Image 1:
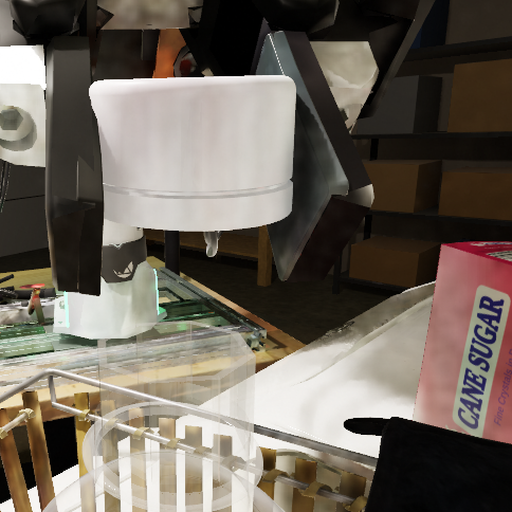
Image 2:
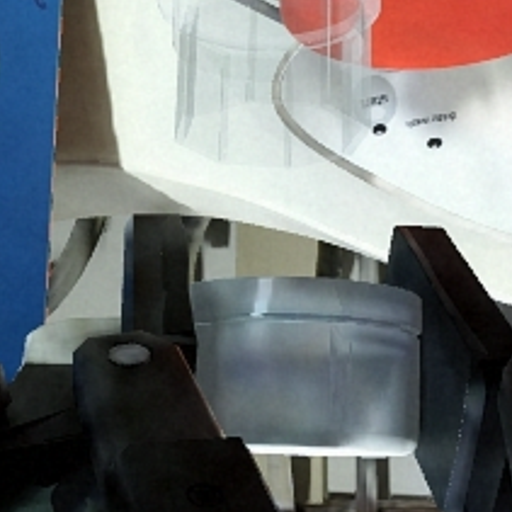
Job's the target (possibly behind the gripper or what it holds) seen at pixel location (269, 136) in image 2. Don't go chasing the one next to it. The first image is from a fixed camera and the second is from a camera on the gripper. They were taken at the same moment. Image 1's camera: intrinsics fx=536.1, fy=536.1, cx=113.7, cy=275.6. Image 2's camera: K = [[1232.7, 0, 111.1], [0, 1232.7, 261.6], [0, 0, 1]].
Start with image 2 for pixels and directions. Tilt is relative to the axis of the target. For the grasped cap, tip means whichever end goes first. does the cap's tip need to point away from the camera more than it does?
yes
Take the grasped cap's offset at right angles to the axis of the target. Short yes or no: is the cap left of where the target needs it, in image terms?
No
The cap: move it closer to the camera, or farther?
Farther
